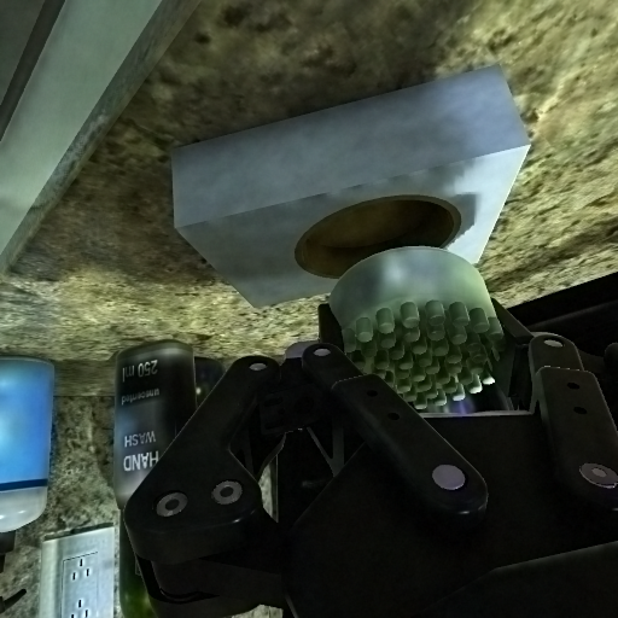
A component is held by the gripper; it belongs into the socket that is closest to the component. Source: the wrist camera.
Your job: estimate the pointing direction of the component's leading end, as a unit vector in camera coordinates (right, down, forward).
[-0.01, -0.78, 0.63]
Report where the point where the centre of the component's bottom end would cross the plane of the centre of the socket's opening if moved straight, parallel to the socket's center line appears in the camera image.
(390, 247)
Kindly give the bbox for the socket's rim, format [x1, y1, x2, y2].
[301, 199, 454, 276]
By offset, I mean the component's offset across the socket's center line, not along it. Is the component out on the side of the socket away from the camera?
Yes
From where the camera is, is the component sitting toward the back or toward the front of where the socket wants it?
back
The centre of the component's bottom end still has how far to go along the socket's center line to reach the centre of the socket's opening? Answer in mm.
23 mm
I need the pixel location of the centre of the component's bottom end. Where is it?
(402, 297)
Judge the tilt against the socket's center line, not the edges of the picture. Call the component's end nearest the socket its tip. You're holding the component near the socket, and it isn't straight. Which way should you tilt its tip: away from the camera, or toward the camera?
toward
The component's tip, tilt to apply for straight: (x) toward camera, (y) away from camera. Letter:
x
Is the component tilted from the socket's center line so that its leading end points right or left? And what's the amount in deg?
right, 2°
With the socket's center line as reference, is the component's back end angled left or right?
left
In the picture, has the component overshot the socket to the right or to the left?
It has overshot to the right.
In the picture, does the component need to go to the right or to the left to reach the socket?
It needs to go to the left.
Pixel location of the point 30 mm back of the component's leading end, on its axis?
(414, 360)
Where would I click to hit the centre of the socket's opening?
(376, 244)
